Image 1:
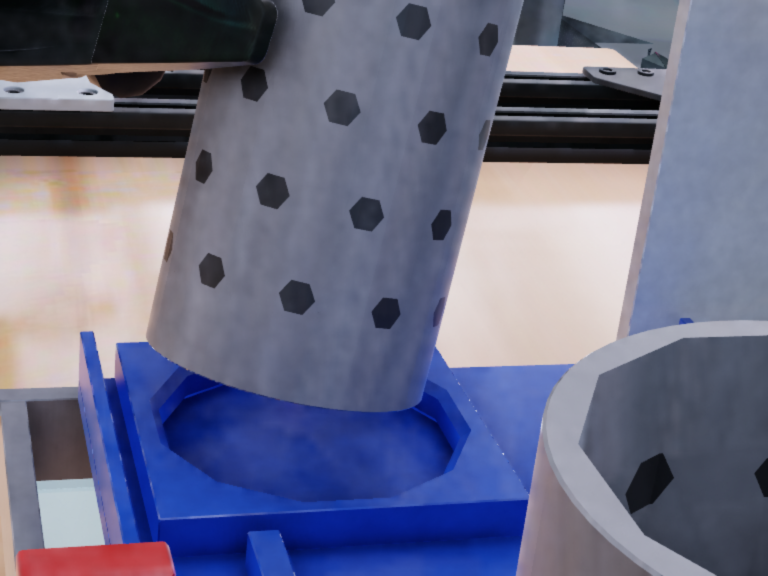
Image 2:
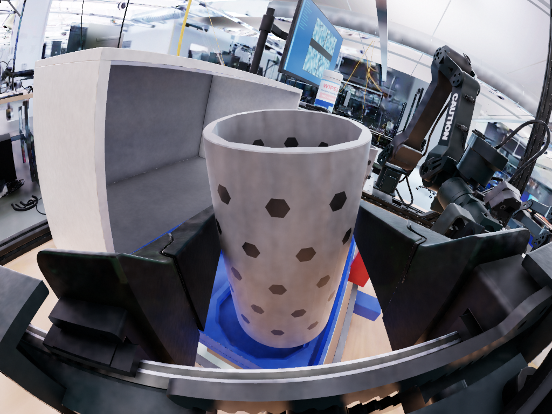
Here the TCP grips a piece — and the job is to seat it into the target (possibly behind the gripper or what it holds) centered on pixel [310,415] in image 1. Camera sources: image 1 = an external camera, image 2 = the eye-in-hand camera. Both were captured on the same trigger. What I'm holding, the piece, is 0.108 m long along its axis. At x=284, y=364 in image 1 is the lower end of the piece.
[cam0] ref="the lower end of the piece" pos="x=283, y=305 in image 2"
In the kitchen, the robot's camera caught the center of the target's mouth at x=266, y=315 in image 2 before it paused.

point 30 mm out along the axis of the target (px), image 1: x=323, y=286
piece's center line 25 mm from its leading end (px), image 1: x=312, y=247
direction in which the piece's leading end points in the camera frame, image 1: [-0.24, 0.96, 0.18]
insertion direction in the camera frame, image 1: [-0.11, 0.90, 0.41]
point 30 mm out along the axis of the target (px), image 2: x=278, y=285
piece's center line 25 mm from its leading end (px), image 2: x=283, y=281
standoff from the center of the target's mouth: 13.5 mm
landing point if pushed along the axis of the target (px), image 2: x=277, y=317
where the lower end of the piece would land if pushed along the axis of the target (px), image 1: x=279, y=421
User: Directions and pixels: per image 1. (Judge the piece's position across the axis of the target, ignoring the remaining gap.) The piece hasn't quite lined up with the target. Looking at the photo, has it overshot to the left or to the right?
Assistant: It has overshot to the left.
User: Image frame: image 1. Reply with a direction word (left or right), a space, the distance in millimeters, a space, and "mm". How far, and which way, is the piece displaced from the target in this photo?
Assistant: left 6.3 mm
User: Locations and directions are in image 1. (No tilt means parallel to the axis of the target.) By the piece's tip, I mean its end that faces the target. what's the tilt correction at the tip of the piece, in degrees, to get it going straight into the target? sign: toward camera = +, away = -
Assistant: -14°
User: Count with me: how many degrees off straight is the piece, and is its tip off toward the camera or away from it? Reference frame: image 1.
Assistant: 14 degrees, toward the camera.
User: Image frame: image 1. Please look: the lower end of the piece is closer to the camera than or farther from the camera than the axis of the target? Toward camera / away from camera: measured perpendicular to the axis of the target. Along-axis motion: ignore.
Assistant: closer
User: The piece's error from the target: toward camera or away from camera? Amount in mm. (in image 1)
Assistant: Toward camera, 3.8 mm.
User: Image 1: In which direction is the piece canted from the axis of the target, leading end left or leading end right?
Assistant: left
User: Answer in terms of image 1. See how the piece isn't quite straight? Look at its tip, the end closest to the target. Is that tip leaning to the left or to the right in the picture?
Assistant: Left
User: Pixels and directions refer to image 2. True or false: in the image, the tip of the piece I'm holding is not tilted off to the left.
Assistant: True
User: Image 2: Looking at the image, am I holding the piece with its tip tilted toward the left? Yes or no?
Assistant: No
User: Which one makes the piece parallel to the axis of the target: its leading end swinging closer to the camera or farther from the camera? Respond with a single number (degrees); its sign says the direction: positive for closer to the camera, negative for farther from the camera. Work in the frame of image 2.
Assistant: 10
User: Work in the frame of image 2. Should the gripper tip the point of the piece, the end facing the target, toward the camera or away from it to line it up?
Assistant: Toward the camera
